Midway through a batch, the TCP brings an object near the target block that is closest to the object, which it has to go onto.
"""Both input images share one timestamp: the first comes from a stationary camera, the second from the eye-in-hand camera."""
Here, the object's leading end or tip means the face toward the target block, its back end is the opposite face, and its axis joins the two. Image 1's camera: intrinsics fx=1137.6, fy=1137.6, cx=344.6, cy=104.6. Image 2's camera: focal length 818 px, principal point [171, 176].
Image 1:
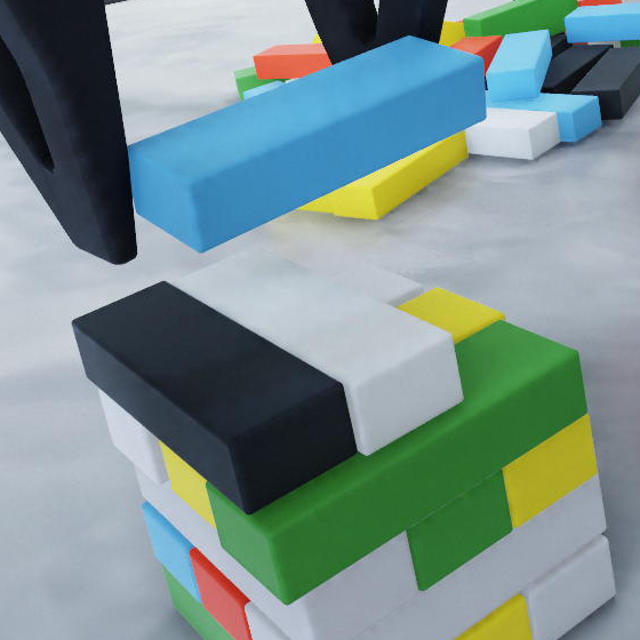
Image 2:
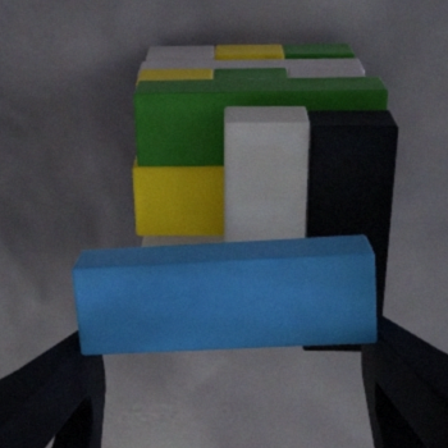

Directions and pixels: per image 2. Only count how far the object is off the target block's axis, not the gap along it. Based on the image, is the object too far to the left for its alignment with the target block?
No
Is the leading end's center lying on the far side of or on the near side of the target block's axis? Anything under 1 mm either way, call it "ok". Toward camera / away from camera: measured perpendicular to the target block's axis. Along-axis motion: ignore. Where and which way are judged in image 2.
far side
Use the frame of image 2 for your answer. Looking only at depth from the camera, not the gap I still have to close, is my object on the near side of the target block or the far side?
It's on the far side.
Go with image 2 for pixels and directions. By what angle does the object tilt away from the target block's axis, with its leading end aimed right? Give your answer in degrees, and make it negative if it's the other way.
+1
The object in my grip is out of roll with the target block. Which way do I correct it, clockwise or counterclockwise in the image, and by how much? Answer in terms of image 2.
Clockwise, by 3°.
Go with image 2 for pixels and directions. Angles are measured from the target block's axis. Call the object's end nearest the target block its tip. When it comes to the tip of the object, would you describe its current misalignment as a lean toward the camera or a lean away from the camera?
Away
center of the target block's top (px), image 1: [421, 323]
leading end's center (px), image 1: [320, 165]
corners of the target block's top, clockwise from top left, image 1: [337, 335], [436, 284], [508, 311], [405, 368]
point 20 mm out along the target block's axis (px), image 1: [398, 201]
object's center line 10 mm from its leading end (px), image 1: [312, 100]
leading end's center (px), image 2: [224, 284]
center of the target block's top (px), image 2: [179, 202]
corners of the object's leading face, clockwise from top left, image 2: [81, 249], [365, 233], [368, 319], [90, 331]
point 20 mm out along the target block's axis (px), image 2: [173, 247]
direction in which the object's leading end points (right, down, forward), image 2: [0.08, -0.25, 0.97]
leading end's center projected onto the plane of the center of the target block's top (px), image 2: [225, 214]
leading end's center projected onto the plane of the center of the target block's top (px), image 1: [358, 345]
